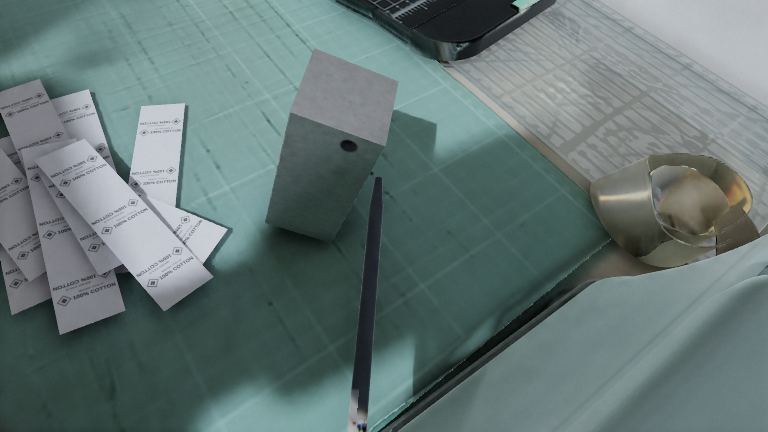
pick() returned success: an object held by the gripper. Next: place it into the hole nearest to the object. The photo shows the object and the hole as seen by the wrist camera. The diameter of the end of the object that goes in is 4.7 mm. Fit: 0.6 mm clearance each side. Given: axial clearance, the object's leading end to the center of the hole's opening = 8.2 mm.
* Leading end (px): (378, 178)
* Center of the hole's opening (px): (348, 146)
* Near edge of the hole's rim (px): (349, 140)
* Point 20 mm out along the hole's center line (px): (336, 192)
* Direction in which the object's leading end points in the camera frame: [0.06, -0.85, 0.52]
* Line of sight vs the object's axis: 54 degrees
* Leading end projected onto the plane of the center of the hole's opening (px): (382, 160)
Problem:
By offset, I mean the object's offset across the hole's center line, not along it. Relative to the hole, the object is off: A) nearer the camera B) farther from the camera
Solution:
B
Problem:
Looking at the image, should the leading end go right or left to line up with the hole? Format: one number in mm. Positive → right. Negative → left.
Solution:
-12.5
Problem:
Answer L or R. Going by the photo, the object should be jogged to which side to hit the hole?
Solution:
L
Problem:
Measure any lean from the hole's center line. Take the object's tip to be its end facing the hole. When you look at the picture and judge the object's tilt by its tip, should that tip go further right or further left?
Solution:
The tip should go further right.
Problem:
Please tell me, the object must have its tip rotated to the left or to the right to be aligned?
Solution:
To the right.
